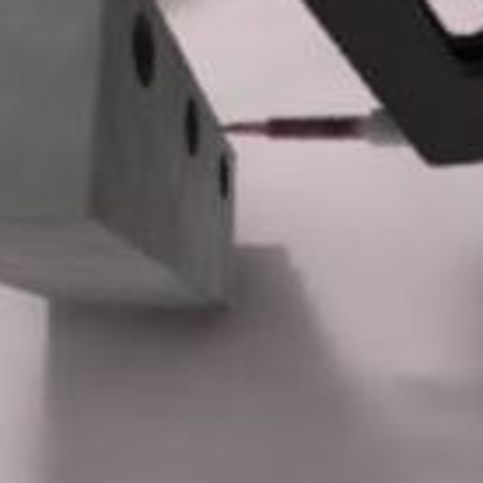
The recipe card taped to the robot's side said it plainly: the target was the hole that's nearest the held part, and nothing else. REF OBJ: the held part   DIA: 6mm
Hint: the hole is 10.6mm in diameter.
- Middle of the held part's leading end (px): x=217, y=128
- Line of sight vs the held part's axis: 81°
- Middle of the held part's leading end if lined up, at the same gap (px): x=215, y=126
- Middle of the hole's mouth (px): x=192, y=127
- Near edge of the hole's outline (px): x=185, y=127
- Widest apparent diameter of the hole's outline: 61 px
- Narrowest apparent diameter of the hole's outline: 13 px
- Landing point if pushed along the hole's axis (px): x=195, y=129
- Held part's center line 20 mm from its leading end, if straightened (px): x=351, y=120
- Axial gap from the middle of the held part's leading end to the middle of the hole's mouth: 3.8 mm
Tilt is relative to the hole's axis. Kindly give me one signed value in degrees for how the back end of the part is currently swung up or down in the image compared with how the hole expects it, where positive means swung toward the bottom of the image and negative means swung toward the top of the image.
+3°
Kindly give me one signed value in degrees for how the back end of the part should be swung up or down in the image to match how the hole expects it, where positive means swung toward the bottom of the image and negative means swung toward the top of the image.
-3°
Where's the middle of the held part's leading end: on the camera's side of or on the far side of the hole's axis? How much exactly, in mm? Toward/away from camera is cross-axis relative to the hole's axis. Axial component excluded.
Unclear from this view: probably between 1.0 mm to the camera's side and 11.0 mm to the far side. A closer look or another angle would help.
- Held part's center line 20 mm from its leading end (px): x=350, y=127
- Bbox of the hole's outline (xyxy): [185, 96, 198, 157]
